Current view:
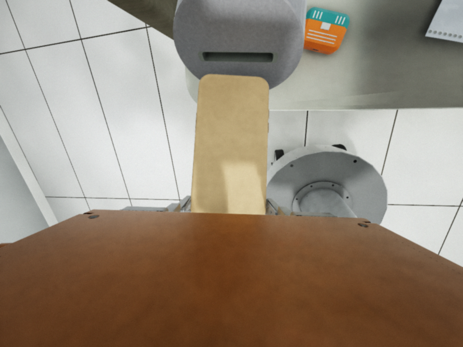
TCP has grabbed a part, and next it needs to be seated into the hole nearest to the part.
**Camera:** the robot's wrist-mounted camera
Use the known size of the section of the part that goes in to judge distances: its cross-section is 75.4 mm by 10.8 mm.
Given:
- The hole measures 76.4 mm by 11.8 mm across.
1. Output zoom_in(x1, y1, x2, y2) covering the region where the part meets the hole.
zoom_in(130, 0, 390, 260)
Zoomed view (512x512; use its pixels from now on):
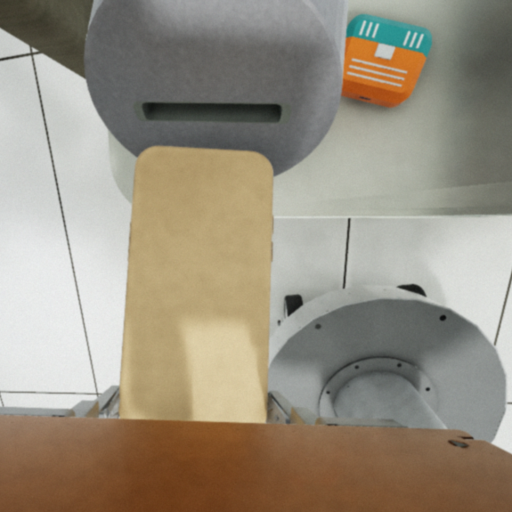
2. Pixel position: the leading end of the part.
[205, 152]
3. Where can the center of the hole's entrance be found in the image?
[210, 112]
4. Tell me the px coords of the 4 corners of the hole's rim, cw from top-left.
[140, 102], [282, 104], [280, 122], [146, 120]
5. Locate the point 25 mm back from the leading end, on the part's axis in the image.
[203, 195]
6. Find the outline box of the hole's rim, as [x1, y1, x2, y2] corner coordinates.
[140, 102, 282, 122]
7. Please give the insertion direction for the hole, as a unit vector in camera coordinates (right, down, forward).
[0.12, -0.98, 0.14]
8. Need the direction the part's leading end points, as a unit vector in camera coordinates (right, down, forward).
[0.05, -0.99, 0.10]
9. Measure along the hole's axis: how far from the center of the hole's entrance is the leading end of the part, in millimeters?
20.7 mm
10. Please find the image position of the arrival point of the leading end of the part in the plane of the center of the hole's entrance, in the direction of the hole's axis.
[209, 118]
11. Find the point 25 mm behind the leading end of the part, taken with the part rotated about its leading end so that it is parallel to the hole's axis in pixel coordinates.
[199, 194]
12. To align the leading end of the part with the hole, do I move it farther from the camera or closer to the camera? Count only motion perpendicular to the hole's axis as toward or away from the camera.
Closer
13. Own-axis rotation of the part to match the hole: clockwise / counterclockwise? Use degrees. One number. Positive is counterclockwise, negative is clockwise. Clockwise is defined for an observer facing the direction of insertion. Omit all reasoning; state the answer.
8
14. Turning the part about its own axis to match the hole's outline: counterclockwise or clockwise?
Counterclockwise
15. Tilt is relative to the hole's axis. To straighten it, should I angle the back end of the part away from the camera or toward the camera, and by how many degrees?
Toward the camera, 2 degrees
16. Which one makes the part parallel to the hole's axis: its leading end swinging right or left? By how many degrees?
5° right
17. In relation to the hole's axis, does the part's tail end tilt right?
Yes
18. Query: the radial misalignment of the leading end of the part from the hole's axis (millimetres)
4.3
